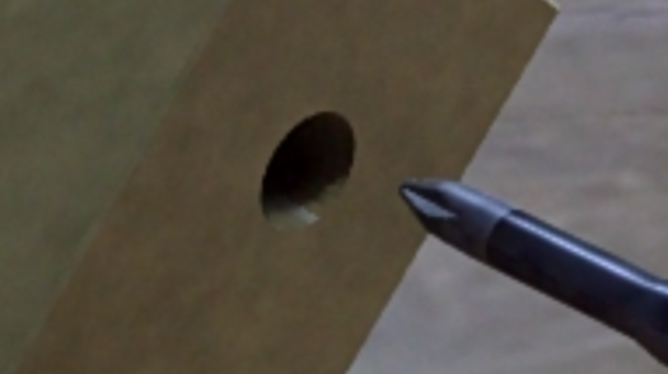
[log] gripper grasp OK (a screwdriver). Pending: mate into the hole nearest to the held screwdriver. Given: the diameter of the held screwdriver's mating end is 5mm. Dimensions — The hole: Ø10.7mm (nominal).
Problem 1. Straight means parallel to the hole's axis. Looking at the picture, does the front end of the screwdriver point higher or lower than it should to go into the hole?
lower
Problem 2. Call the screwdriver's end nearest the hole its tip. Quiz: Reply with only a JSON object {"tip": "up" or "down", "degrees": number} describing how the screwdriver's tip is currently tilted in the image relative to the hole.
{"tip": "down", "degrees": 3}
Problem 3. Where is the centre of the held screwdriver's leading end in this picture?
(405, 188)
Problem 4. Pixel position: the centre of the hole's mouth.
(308, 171)
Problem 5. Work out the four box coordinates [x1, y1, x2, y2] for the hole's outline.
[260, 111, 355, 231]
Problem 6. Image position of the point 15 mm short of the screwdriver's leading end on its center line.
(547, 259)
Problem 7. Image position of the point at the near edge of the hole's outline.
(273, 152)
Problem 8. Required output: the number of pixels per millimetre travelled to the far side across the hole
7.3
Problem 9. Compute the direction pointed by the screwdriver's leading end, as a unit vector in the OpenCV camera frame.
[-0.66, -0.36, 0.66]
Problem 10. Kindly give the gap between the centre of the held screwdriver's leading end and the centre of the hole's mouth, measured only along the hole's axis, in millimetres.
9 mm
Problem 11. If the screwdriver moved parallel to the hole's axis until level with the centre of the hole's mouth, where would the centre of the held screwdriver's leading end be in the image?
(328, 144)
